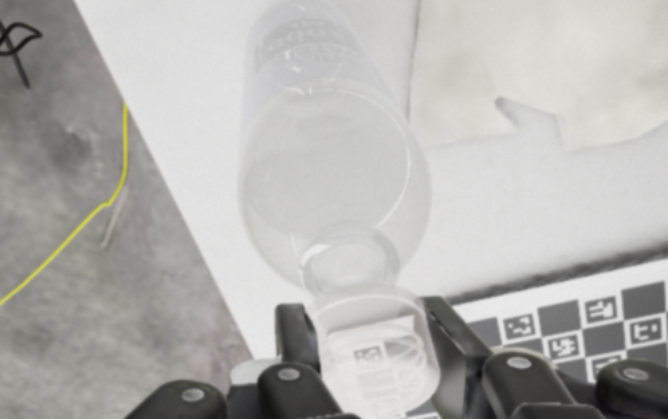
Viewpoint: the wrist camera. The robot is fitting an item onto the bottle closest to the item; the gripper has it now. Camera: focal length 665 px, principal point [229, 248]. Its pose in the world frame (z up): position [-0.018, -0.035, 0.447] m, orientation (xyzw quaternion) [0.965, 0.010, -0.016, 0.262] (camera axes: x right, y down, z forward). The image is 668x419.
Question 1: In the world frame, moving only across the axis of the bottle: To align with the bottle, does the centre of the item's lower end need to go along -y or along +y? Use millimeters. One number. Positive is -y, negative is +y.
10.3

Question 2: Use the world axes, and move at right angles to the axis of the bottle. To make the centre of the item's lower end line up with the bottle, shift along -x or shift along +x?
+x

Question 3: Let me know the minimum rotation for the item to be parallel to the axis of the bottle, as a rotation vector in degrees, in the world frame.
[-18, -4, 0]

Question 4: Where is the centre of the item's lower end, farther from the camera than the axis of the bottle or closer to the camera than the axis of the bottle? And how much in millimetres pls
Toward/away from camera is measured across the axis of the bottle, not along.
10.8 mm closer

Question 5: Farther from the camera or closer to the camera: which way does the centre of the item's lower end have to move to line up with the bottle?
Farther

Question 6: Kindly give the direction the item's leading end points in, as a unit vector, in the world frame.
[-0.07, 0.32, -0.95]

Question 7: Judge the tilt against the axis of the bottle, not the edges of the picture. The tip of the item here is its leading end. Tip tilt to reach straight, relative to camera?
19° away from the camera.

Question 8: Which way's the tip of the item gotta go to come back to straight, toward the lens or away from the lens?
Away

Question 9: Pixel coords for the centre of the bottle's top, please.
[350, 272]

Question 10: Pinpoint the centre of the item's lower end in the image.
[361, 321]

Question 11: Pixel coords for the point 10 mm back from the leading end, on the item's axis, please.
[368, 356]

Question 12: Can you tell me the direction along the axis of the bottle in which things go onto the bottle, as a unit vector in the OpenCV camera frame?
[0.04, -0.50, 0.86]

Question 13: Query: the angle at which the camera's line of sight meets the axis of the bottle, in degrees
33

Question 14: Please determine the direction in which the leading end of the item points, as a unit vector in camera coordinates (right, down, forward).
[-0.03, -0.75, 0.66]

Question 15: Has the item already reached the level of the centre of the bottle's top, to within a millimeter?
No

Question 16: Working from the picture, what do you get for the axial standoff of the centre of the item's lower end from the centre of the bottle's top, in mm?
38.9

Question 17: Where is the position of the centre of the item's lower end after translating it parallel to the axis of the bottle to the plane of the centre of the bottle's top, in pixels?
[343, 243]
